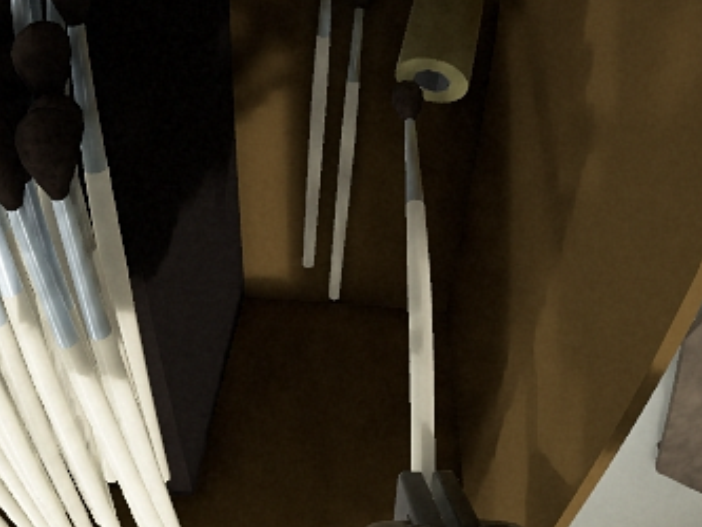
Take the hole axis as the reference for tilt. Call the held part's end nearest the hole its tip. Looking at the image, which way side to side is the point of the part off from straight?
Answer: Left
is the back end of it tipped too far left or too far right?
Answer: right
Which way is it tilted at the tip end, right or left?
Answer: left
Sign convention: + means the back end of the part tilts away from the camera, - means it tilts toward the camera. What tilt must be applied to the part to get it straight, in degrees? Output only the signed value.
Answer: +10
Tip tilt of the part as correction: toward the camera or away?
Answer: As correction, the tip should be tilted 10° toward the camera.
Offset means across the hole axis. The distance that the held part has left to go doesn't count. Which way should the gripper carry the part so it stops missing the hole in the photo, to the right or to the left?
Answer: It should carry it to the right.
